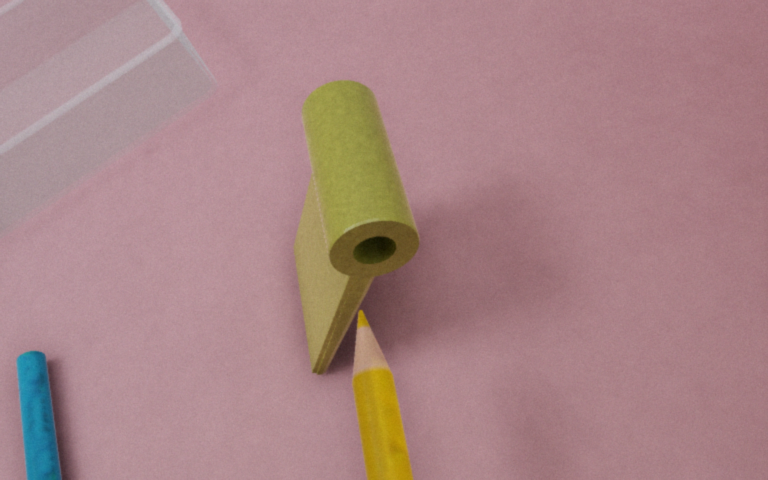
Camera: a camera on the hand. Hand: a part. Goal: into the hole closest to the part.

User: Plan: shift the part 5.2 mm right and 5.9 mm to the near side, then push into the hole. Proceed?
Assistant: Not yet. Swing the part's back end 2° right and 4° to the near side, pivoting on its leading end. Then make that move, and guide it straight in.
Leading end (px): [360, 310]
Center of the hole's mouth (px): [374, 250]
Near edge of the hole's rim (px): [372, 237]
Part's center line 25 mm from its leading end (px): [384, 444]
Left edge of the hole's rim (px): [352, 255]
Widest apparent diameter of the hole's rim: 44 px
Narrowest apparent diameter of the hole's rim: 26 px
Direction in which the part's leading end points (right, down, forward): [-0.18, -0.82, 0.54]
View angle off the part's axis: 63°
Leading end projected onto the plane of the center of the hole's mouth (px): [352, 273]
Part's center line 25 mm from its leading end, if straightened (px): [388, 440]
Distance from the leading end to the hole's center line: 7.9 mm
